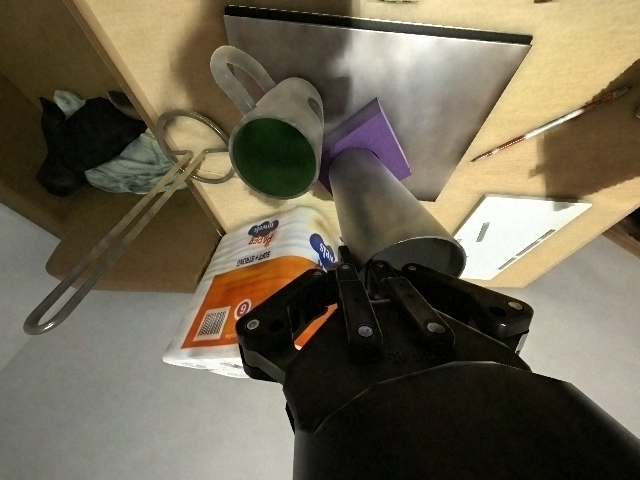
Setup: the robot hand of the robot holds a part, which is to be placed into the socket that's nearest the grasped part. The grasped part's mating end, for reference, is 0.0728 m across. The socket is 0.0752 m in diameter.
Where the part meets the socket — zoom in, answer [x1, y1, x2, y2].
[270, 130, 490, 350]
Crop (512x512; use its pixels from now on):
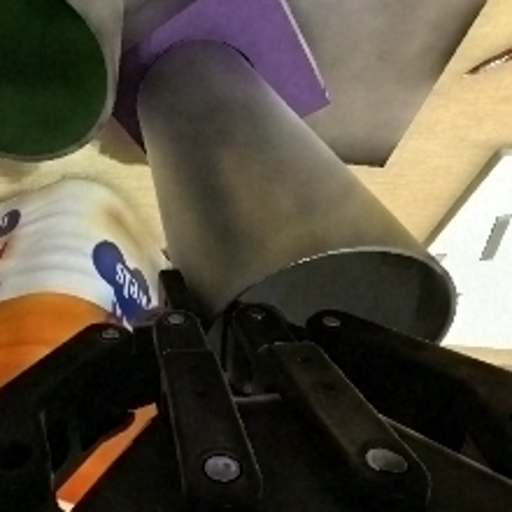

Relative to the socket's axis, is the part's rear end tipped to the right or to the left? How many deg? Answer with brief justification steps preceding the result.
Leading end at (194, 100)
50 mm back along its center line: (213, 137)
If it were straight, that would be at (197, 151)
The difference has a component of 16.8 px to the right
At about 1.89 px/mm, that's 16.8 / 1.89 = 8.9 mm
Its rear end leans asin(8.9 / 50) = 10° that way, so its leading end points to the left
So: 10 deg right

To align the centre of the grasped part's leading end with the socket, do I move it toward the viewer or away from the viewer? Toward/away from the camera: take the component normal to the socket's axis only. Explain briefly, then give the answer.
Leading end at (194, 100), socket at (197, 98)
Gap along the axis ≈ 10.5 mm
Pushed straight in, it lands at (194, 91)
Its miss has a component of 7.4 px toward the viewer
Scale that way ≈ 1.41 px/mm
Offset = 7.4 / 1.41 = 5.2 mm
So: away

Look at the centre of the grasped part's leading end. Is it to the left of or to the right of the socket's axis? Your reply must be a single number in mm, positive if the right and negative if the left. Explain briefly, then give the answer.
Leading end at (194, 100), socket at (197, 98)
Gap along the axis ≈ 10.5 mm
Pushed straight in, it lands at (194, 91)
Its miss has a component of 3.2 px to the left
Scale that way ≈ 1.61 px/mm
Offset = 3.2 / 1.61 = 2.0 mm
So: -2.0

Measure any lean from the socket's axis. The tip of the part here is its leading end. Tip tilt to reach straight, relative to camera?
8° toward the camera.

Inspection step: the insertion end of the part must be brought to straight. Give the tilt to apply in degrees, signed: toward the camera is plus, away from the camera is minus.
8°

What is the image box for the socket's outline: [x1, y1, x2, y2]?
[138, 39, 258, 146]

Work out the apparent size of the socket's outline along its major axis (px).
122

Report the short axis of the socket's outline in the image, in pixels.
105

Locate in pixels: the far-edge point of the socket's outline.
(200, 146)

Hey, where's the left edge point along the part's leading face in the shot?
(137, 111)

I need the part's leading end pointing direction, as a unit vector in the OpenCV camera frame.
[-0.08, -0.64, 0.76]
